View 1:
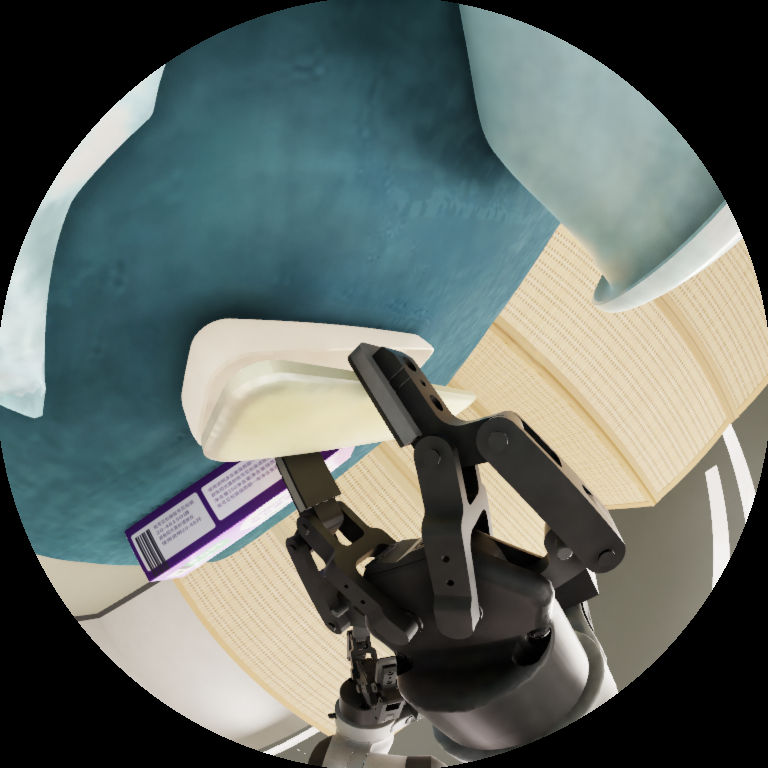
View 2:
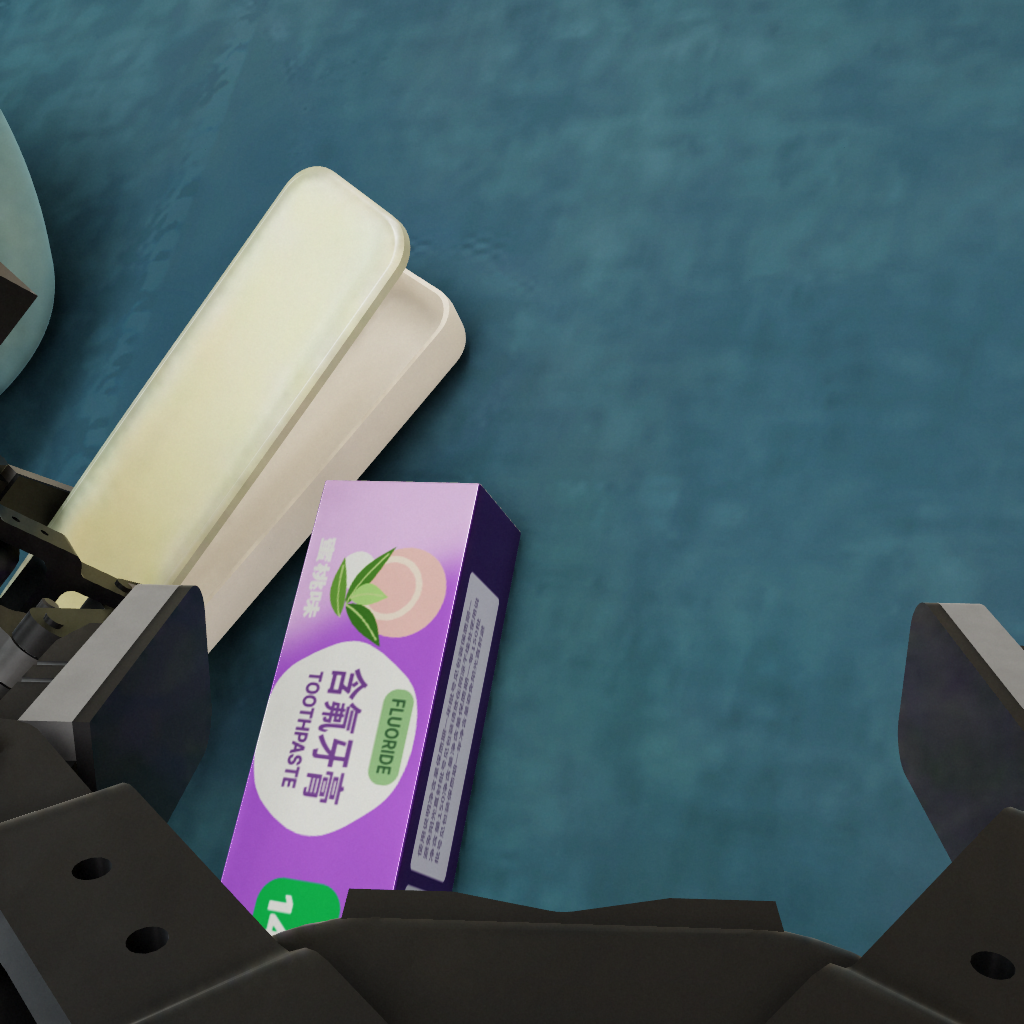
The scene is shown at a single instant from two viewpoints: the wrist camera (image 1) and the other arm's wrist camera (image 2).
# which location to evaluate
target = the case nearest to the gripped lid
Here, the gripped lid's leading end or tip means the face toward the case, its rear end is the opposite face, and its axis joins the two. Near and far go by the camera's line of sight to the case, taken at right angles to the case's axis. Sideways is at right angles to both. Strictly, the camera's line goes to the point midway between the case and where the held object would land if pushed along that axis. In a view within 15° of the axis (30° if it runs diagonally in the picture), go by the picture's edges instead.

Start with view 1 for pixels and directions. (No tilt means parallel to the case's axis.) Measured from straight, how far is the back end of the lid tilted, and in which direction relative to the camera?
7.5°, toward the camera

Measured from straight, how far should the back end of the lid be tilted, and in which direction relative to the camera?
7.5°, away from the camera

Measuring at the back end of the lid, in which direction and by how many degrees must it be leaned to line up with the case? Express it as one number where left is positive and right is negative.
-12.9°

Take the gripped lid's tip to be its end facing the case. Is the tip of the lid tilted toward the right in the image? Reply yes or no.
yes

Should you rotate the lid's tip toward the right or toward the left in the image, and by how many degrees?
Toward the left, 12.9°
